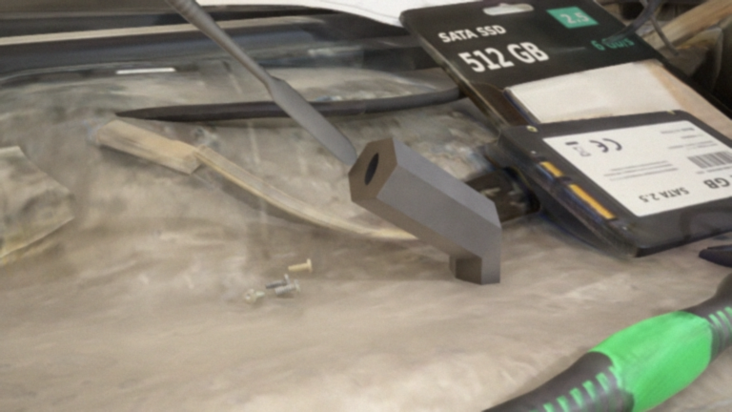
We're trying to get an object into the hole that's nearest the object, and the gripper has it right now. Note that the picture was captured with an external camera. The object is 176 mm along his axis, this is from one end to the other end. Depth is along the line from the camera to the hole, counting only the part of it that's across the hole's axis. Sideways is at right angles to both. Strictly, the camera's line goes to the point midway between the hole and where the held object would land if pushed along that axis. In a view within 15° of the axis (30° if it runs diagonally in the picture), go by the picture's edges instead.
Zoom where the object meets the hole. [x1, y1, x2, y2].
[260, 30, 430, 200]
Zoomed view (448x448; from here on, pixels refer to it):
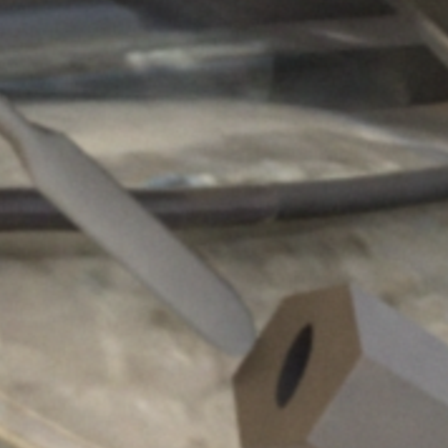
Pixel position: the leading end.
[252, 344]
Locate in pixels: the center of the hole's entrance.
[294, 365]
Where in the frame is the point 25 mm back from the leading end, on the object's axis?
[77, 185]
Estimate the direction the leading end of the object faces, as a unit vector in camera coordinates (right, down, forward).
[0.59, 0.51, 0.62]
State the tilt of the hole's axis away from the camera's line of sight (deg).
56°
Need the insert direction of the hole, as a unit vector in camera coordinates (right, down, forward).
[0.72, 0.40, 0.57]
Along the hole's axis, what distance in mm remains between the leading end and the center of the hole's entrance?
2 mm
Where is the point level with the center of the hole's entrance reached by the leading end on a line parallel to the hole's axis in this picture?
[269, 354]
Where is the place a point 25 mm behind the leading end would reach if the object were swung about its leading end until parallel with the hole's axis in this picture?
[43, 219]
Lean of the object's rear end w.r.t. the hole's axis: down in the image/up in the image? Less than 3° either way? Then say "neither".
up
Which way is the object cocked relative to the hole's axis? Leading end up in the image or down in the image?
down
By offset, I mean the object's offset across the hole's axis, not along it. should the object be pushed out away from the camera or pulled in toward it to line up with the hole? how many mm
pulled in toward the camera, 5 mm
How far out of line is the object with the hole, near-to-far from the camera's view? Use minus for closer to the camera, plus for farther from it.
+5 mm
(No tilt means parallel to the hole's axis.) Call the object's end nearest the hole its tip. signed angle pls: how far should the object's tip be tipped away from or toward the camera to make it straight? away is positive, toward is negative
-4°
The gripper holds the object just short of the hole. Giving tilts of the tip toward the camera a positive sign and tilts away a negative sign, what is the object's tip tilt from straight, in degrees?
-4°
